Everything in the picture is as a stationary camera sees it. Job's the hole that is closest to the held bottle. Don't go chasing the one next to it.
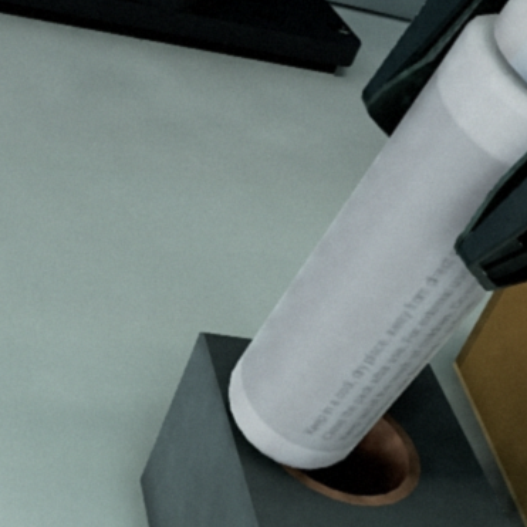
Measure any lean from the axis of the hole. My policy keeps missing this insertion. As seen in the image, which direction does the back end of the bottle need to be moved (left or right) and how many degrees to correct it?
Left, 8 degrees
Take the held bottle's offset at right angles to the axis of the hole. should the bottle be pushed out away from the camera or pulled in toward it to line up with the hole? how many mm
pushed out away from the camera, 6.2 mm
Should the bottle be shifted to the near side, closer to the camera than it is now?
No
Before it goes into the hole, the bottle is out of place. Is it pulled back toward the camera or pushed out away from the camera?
Pulled back
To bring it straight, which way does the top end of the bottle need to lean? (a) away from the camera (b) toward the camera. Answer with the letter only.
a
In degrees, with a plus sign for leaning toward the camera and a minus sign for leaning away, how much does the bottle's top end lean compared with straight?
+11°
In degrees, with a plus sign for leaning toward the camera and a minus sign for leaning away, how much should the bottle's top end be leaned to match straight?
-11°
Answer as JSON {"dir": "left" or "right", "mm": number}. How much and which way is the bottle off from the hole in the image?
{"dir": "left", "mm": 11.0}
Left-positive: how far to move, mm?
-11.0 mm
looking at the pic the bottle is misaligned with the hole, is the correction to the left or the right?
to the right
